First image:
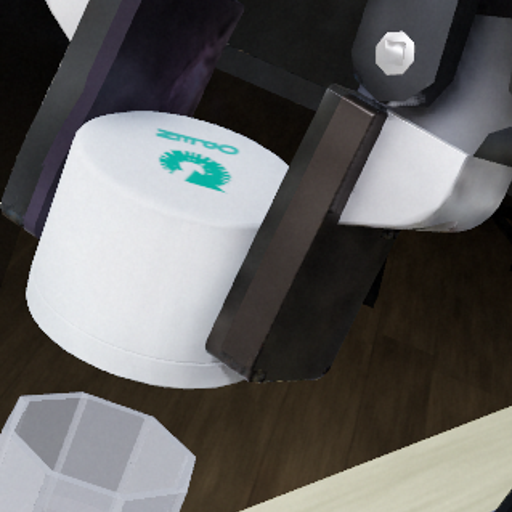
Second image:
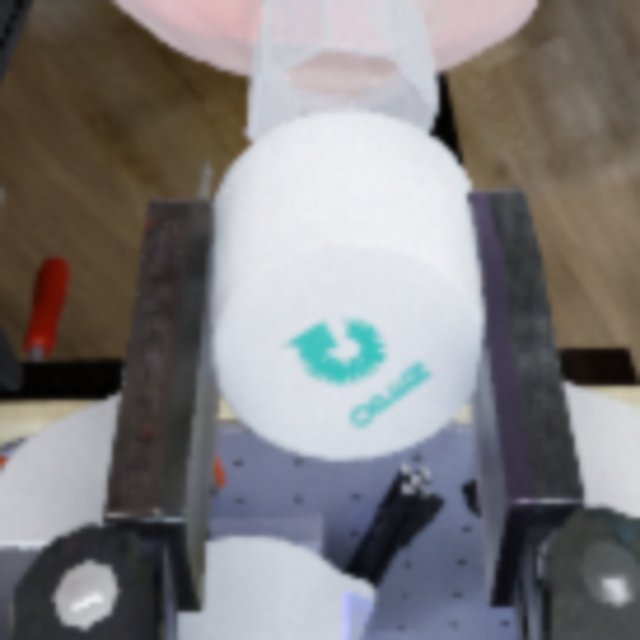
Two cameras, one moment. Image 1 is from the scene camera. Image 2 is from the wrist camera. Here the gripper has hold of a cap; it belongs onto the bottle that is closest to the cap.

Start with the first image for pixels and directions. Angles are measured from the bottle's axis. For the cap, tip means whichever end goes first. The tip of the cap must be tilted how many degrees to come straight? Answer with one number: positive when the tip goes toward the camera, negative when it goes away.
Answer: +7°

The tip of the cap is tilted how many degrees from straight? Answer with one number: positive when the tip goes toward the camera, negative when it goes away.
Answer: -7°

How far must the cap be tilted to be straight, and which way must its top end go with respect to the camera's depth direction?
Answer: 7 degrees, top end away from the camera

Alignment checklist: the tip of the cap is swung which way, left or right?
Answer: right
